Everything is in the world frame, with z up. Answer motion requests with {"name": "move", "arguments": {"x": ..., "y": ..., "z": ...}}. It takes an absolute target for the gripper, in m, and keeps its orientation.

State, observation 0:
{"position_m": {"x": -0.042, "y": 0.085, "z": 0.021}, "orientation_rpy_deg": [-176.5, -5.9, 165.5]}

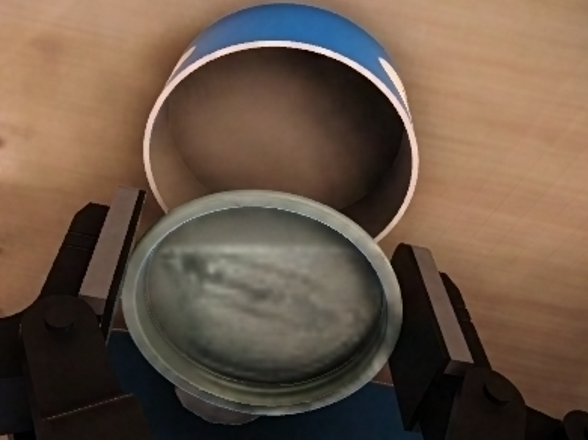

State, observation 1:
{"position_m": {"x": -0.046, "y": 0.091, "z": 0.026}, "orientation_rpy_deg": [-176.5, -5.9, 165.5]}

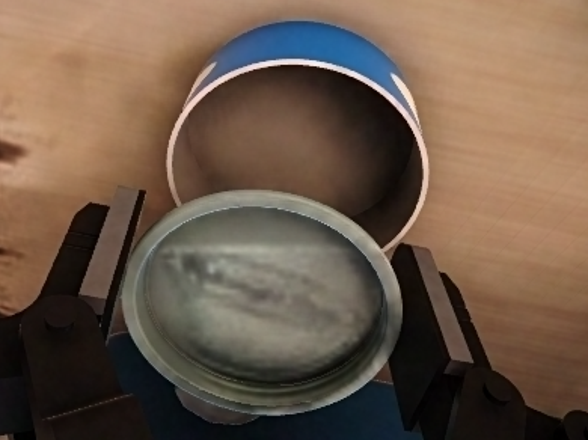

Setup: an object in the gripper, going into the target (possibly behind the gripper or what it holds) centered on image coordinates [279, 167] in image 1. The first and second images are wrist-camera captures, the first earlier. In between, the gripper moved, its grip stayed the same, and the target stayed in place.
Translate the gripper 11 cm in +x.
{"name": "move", "arguments": {"x": 0.064, "y": 0.091, "z": 0.026}}
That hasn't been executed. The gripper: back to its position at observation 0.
{"name": "move", "arguments": {"x": -0.042, "y": 0.085, "z": 0.021}}
